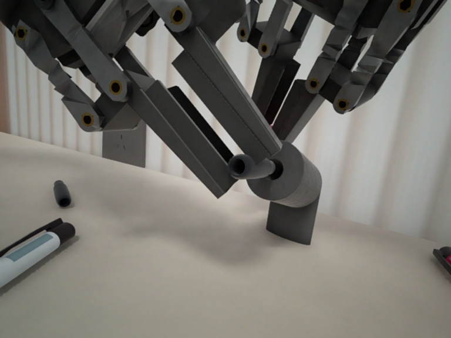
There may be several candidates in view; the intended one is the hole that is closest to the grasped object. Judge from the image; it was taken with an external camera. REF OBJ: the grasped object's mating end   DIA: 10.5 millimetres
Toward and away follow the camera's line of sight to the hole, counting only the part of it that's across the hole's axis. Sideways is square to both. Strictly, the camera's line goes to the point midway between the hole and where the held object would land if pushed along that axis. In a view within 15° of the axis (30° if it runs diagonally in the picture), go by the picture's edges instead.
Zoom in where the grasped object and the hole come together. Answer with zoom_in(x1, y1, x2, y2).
zoom_in(210, 120, 310, 220)
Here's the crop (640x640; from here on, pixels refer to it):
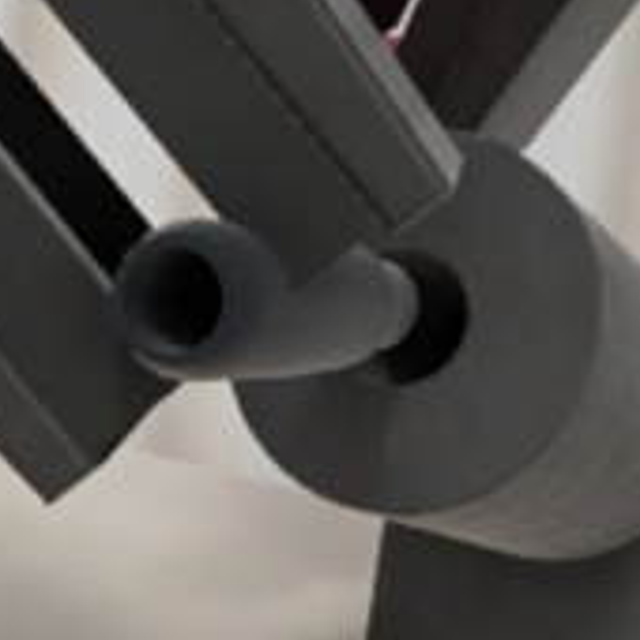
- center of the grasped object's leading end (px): [372, 304]
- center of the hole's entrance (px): [400, 316]
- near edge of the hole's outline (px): [458, 349]
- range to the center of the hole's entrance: 14.9 cm
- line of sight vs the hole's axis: 25°
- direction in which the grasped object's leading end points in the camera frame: [0.39, 0.00, 0.92]
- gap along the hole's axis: 5.0 mm
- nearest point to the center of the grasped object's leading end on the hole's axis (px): [379, 304]
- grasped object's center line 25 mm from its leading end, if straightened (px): [246, 233]
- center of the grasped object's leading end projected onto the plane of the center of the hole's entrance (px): [393, 316]
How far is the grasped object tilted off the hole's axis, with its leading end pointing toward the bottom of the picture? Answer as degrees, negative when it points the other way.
-6
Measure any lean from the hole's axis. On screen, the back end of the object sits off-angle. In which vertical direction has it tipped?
Down
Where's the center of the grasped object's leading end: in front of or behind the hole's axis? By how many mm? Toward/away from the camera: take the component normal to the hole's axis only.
0.6 mm behind
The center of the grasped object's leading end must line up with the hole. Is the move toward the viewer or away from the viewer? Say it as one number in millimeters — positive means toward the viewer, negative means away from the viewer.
0.6
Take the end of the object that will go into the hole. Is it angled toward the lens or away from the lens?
Away from the lens
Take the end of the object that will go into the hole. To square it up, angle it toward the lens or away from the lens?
Toward the lens
